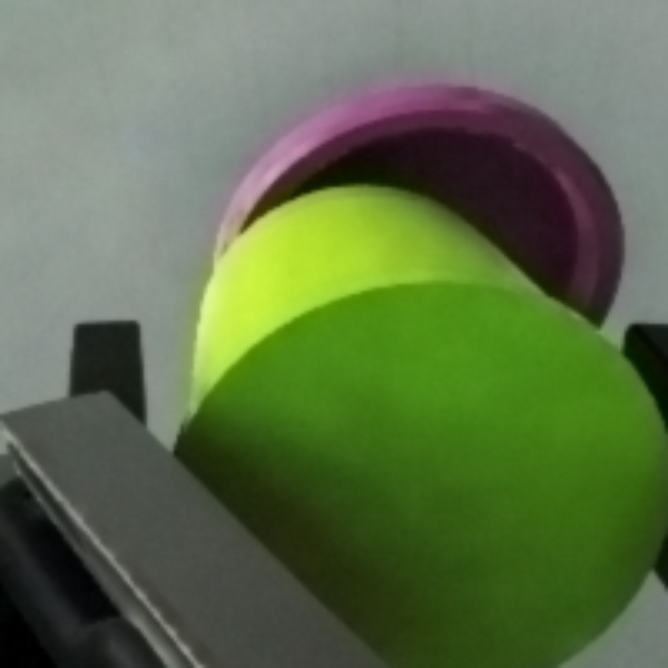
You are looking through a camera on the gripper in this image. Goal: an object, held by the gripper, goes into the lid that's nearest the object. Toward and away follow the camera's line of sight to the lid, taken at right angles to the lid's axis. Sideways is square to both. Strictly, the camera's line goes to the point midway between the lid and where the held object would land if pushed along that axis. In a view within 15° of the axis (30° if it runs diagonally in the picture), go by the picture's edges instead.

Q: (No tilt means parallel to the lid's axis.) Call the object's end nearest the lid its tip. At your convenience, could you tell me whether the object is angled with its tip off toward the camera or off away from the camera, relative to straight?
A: Away
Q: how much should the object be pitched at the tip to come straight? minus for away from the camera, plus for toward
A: +9°
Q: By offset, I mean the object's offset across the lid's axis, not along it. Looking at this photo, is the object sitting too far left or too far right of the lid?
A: It's sitting too far left.
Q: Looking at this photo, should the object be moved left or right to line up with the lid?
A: It should be moved right.
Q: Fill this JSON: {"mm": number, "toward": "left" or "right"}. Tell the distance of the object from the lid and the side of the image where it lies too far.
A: {"mm": 9.8, "toward": "left"}
